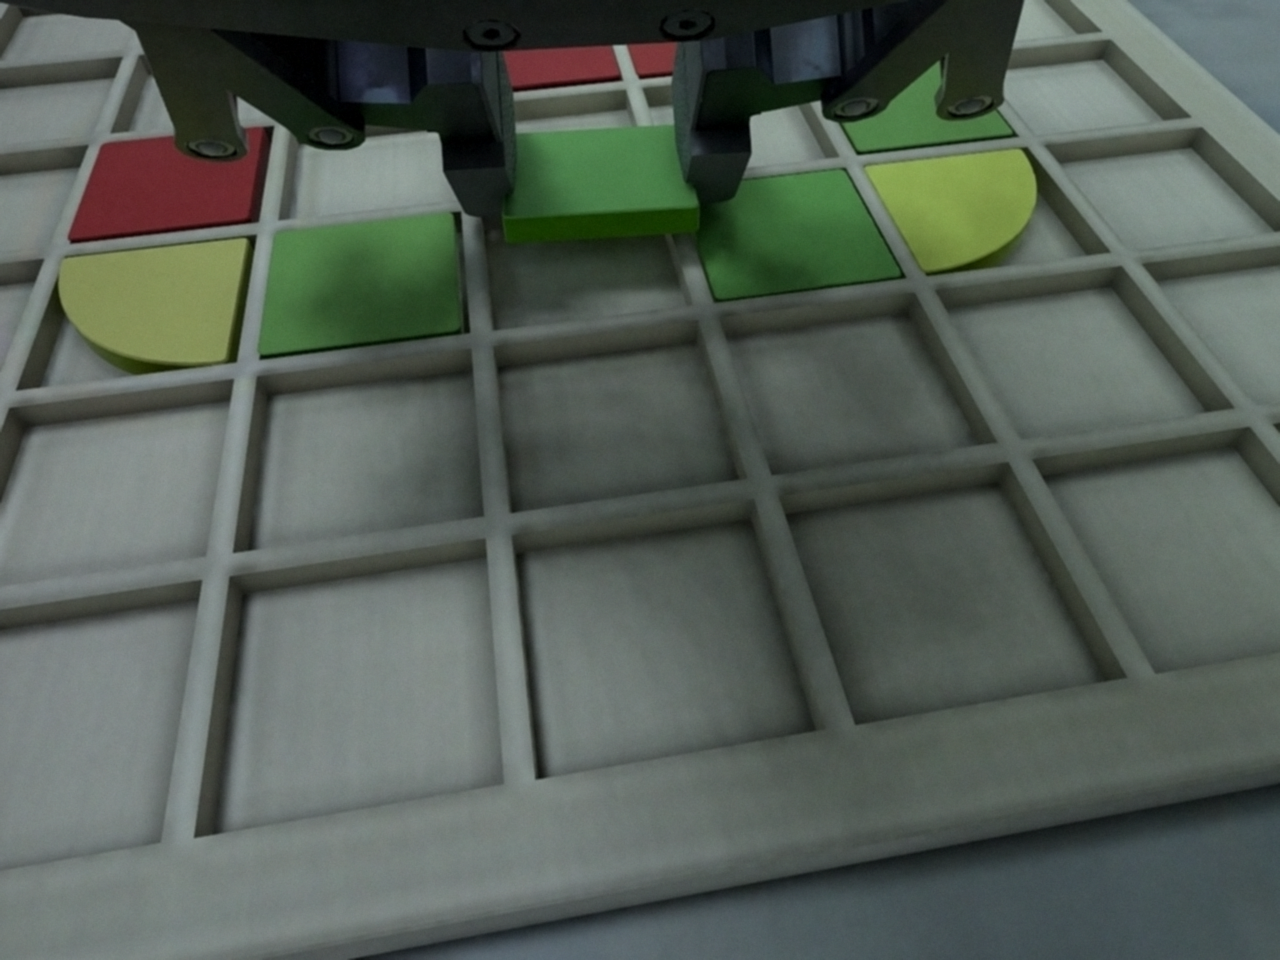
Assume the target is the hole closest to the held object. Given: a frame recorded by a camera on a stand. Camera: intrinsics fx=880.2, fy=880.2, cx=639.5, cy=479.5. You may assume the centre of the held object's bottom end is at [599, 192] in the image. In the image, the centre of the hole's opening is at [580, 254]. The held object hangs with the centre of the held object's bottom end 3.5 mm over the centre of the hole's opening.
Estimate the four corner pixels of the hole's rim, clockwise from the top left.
[479, 209], [657, 188], [694, 305], [490, 331]

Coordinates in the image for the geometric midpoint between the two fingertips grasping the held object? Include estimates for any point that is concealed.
[596, 139]

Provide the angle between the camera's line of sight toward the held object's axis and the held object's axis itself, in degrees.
63°

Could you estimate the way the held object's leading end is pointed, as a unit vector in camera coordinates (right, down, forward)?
[0.03, 0.71, 0.70]

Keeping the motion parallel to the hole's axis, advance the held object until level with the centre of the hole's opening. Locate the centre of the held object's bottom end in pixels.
[600, 213]

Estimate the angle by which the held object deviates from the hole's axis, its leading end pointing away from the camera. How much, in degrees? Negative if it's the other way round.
-7

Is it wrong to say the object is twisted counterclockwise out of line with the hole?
Yes

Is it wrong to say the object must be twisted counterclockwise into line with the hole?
No

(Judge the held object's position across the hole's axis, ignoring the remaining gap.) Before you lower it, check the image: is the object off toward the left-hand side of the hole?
No

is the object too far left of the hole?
no

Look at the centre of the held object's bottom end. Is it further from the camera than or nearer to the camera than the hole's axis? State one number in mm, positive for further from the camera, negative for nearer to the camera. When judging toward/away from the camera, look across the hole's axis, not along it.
+9.3

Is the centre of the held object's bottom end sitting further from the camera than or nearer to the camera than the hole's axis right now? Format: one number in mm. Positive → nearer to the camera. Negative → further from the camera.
-9.3
